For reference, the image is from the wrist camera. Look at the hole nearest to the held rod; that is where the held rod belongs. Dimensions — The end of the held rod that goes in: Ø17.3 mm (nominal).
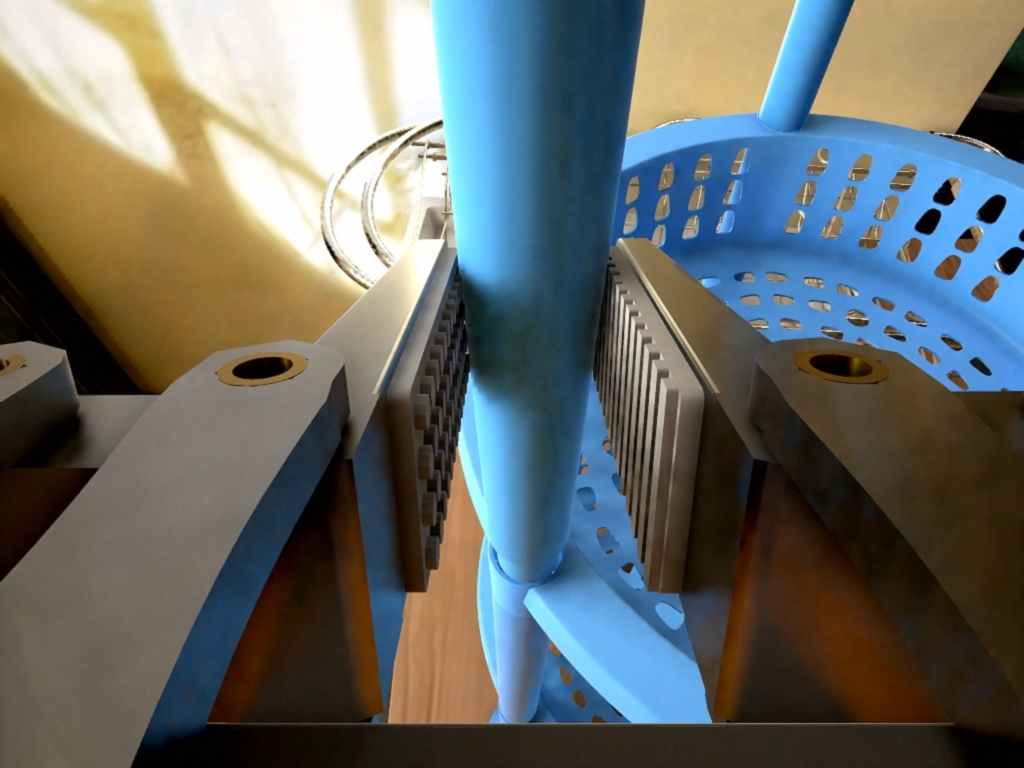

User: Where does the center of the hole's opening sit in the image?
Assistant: (528, 548)
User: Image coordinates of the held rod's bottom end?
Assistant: (528, 553)
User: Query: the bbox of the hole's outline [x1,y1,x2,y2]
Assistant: [493, 516, 562, 581]
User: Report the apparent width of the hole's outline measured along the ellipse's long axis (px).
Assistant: 68 px
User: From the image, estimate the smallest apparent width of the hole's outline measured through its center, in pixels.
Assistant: 65 px
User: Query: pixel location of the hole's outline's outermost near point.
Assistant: (525, 581)
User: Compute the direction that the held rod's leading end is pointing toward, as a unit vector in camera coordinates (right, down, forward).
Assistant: [0.01, 0.58, 0.81]
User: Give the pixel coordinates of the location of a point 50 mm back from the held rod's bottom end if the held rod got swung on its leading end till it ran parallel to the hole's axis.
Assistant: (533, 468)
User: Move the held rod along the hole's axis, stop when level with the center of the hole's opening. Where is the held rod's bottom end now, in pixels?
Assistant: (528, 555)
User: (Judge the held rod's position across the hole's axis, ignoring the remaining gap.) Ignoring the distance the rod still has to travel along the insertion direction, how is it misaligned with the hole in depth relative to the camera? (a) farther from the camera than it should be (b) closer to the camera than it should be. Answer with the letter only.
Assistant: b
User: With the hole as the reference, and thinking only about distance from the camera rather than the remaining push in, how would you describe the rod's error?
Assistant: Closer to the camera than the target
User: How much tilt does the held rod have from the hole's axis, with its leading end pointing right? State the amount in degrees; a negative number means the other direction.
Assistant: 1
